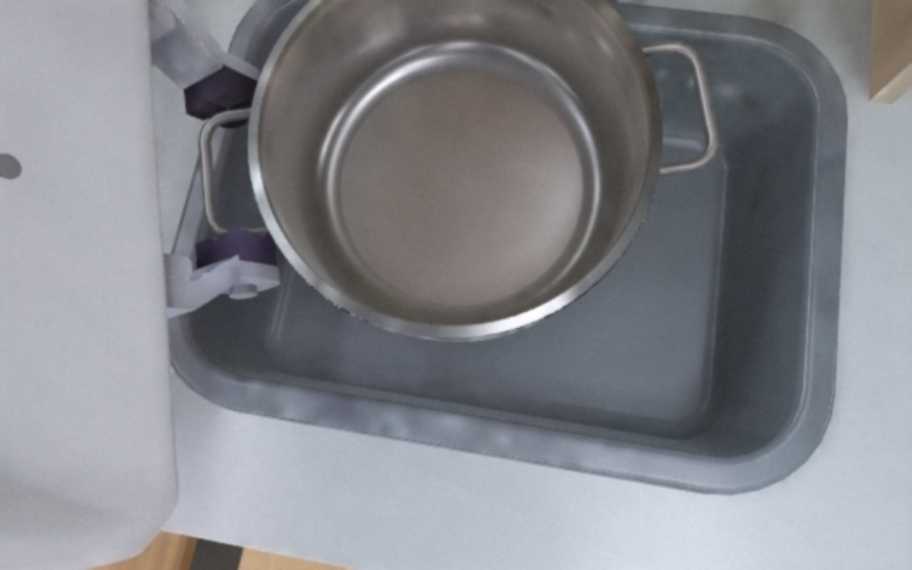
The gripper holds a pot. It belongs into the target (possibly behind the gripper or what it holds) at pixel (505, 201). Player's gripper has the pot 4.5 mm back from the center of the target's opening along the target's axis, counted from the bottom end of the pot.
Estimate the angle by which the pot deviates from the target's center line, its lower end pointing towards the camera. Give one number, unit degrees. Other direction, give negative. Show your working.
Lower end at [460, 186]
50 mm back along its center line: [453, 136]
If it were straight, that would be at [451, 123]
The difference has a component of 13.0 px closer to the camera
At about 3.07 px/mm, that's 13.0 / 3.07 = 4.2 mm
Its top leans asin(4.2 / 50) = 5° that way, so its lower end points farther from the camera
So: -5

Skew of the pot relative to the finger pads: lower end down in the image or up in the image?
up

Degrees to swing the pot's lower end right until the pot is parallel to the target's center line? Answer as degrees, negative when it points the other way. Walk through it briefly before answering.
Lower end at [460, 186]
50 mm back along its center line: [453, 136]
If it were straight, that would be at [451, 123]
The difference has a component of 0.7 px right
At about 3.35 px/mm, that's 0.7 / 3.35 = 0.2 mm
Its top leans asin(0.2 / 50) = 0° that way
So: 0

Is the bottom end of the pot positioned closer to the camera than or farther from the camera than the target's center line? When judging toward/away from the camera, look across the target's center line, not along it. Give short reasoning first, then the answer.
Lower end at [460, 186], target at [505, 201]
Gap along the axis ≈ 4.5 mm
Pushed straight in, it lands at [461, 191]
Its miss has a component of 13.3 px farther from the camera
Scale that way ≈ 2.5 px/mm
Offset = 13.3 / 2.5 = 5.3 mm
So: farther

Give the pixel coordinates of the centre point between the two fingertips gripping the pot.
[256, 182]

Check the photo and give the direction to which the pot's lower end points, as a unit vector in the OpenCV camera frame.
[0.05, 0.15, 0.99]

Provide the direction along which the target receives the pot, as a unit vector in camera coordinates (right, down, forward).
[0.06, 0.23, 0.97]

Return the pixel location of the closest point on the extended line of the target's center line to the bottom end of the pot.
[505, 197]

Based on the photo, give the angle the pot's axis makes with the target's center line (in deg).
5°
